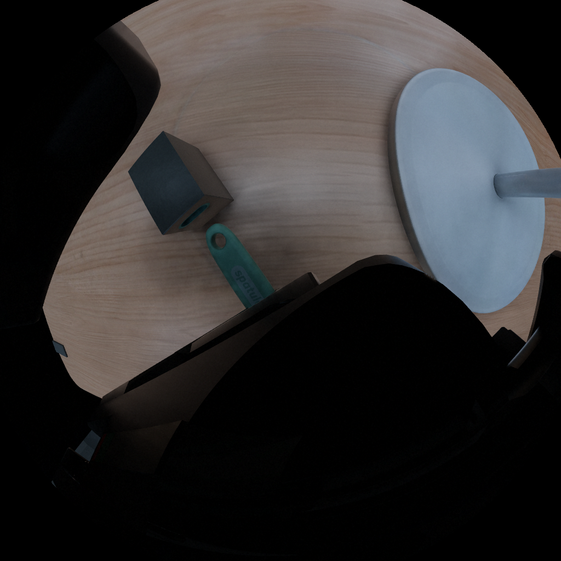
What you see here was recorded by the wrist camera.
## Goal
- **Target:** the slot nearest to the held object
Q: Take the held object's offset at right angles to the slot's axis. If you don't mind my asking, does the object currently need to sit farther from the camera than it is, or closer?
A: farther
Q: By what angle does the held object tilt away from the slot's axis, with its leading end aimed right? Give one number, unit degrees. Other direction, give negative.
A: 0.6
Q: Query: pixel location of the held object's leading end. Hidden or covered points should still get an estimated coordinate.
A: (211, 226)
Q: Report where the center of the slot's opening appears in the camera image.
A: (193, 216)
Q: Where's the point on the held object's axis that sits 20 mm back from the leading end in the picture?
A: (234, 261)
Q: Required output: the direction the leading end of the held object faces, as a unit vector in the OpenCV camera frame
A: [-0.54, -0.82, -0.18]
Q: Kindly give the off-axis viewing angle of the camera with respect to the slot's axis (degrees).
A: 72.3°
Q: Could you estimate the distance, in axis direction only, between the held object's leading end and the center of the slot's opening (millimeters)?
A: 11 mm
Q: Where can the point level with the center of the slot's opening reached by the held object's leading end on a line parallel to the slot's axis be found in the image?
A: (199, 208)
